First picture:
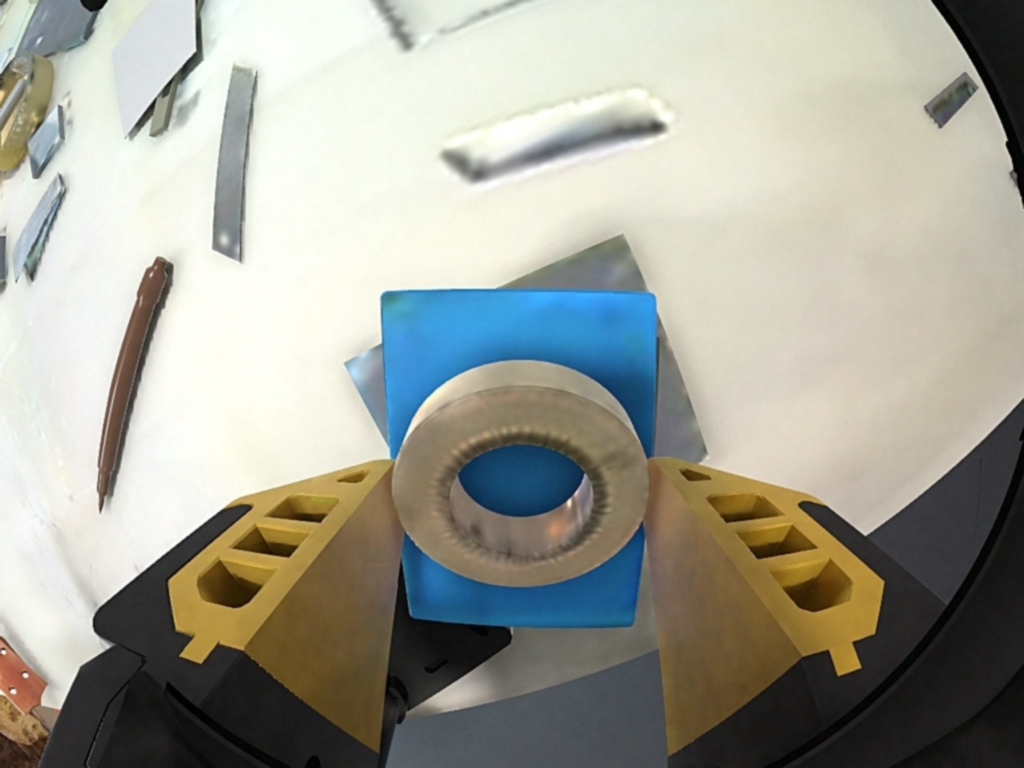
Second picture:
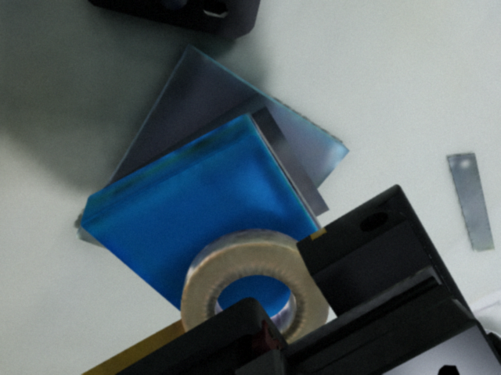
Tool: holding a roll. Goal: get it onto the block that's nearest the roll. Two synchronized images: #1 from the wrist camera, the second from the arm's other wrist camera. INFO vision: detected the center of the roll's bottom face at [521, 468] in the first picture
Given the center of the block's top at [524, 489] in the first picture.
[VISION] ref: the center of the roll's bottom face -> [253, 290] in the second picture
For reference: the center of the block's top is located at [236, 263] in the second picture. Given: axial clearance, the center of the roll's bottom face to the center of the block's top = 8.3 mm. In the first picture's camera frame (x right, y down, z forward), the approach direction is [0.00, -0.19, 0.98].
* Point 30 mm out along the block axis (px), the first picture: [527, 554]
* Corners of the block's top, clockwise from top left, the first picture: [378, 292], [665, 290], [634, 627], [411, 630]
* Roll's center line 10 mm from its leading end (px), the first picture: [521, 496]
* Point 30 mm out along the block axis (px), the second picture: [250, 324]
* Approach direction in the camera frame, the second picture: [-0.18, -0.51, 0.84]
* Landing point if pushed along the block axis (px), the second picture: [249, 275]
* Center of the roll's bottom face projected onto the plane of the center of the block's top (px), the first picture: [520, 456]
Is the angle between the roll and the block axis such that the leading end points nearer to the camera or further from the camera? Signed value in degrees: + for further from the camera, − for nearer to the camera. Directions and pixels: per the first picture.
-14
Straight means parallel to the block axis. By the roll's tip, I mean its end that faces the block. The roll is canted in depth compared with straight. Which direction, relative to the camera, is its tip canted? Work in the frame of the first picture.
Toward the camera
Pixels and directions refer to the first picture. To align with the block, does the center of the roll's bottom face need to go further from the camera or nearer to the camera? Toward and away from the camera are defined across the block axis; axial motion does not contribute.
Further
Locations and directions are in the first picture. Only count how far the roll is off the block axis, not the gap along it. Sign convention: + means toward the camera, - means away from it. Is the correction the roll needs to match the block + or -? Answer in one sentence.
The correction is -.
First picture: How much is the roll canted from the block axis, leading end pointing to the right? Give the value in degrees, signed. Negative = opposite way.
1
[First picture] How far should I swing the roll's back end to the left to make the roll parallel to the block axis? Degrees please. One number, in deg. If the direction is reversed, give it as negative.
-1
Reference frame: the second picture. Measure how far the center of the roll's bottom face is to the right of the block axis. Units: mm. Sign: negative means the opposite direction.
4.0
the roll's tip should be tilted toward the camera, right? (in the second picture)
yes
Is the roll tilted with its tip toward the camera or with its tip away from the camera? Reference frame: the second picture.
It's tilted 13° with its tip away from the camera.
